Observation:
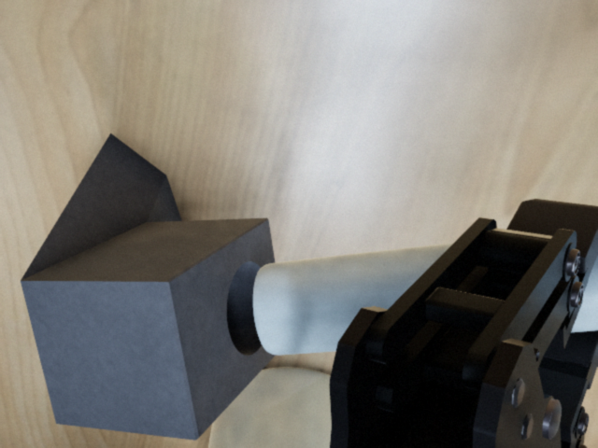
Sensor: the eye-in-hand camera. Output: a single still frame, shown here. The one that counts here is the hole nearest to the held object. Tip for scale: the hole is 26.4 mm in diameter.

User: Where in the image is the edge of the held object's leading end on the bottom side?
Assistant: (270,355)
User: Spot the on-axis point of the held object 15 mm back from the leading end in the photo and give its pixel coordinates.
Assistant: (321,304)
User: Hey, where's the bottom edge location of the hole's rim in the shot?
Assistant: (248,355)
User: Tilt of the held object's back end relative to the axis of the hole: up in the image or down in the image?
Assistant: Up
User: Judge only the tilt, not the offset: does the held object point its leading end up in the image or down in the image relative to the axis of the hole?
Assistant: Down
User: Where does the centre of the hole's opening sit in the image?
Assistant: (250,308)
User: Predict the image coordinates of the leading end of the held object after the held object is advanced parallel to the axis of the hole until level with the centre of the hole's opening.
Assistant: (235,308)
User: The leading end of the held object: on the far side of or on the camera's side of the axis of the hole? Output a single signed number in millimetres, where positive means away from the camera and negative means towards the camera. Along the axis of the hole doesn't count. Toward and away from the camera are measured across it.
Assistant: -8
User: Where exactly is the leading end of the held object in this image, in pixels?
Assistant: (267,309)
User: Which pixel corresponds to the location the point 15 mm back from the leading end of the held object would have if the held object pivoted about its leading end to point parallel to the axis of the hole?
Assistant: (319,310)
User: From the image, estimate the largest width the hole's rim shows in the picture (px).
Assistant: 94
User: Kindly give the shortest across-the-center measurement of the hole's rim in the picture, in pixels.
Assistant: 44
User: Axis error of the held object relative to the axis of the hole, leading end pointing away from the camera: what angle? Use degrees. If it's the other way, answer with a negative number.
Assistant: -7
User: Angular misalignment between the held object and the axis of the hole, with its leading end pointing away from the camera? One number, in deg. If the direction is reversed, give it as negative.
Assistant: -7
